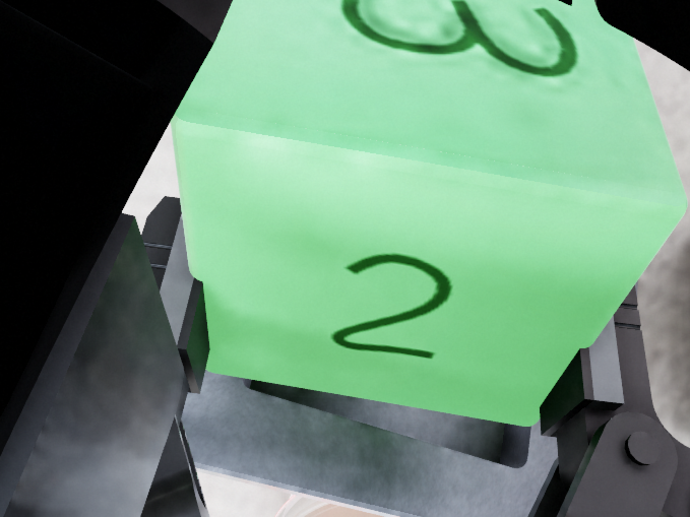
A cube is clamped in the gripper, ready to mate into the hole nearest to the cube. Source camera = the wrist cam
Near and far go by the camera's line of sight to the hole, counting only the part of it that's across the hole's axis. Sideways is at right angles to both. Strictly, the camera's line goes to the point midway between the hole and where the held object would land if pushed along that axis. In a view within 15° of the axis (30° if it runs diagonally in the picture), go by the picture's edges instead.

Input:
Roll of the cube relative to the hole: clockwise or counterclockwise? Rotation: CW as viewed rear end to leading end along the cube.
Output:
Counterclockwise
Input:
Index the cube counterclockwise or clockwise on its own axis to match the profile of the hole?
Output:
Clockwise
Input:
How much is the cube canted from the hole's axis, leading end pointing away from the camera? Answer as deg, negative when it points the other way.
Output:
-17.4
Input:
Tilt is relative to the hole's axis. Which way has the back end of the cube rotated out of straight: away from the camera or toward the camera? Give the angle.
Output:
Away from the camera, 17.4°
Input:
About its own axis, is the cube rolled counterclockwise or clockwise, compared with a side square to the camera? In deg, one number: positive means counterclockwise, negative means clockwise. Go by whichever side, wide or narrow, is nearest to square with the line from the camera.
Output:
6.4
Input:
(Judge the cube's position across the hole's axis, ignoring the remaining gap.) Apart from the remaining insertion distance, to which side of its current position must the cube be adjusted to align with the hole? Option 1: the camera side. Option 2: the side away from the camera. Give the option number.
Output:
2
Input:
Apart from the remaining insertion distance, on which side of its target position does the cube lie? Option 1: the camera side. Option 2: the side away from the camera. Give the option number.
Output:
1
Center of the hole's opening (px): (409, 287)
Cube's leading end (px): (377, 265)
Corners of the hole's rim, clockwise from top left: (310, 134), (557, 192), (526, 468), (233, 399)
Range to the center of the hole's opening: 18.5 cm
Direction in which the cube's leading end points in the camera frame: [-0.11, 0.65, 0.75]
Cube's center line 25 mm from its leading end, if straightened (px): (390, 225)
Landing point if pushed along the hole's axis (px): (369, 291)
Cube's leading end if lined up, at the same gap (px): (421, 262)
